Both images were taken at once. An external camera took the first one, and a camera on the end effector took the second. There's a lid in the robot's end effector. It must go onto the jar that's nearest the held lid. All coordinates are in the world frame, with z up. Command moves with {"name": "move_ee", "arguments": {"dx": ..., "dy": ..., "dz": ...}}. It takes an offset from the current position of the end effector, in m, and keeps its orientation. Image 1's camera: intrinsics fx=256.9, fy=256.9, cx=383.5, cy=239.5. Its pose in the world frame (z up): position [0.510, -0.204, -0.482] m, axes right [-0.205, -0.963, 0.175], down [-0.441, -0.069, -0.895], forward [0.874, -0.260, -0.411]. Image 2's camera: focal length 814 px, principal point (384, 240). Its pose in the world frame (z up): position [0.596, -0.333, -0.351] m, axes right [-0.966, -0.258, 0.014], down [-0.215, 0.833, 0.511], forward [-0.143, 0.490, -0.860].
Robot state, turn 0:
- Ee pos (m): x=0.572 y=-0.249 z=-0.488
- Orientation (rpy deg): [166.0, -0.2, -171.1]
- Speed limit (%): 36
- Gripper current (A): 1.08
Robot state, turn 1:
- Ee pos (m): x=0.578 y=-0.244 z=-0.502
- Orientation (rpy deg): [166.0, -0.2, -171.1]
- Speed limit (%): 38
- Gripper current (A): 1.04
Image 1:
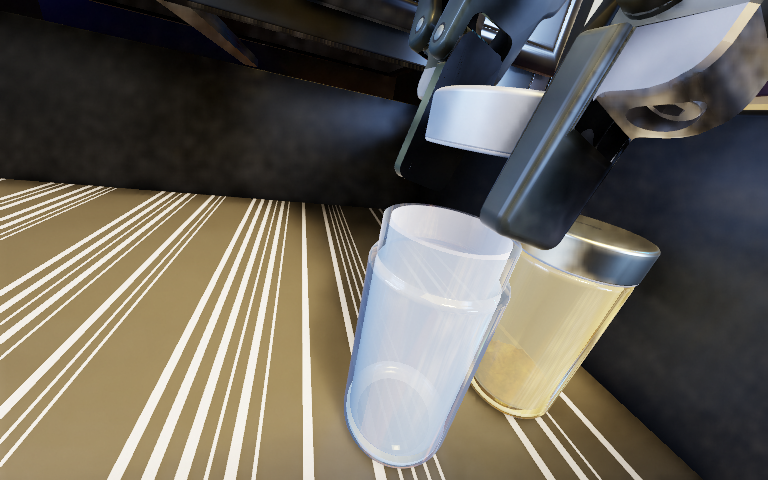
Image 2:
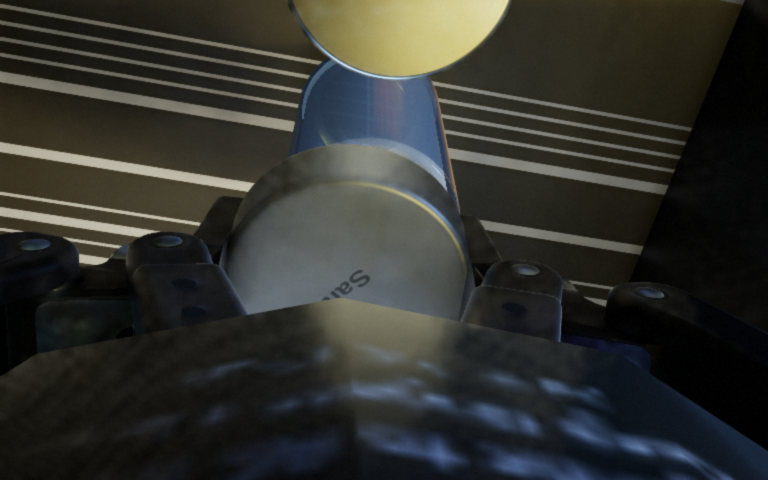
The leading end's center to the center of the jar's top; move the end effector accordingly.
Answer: {"name": "move_ee", "arguments": {"dx": -0.007, "dy": 0.013, "dz": -0.033}}
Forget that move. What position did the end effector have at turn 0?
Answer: x=0.572 y=-0.249 z=-0.488
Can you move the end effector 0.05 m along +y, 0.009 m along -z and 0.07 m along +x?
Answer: {"name": "move_ee", "arguments": {"dx": 0.070, "dy": 0.050, "dz": -0.009}}
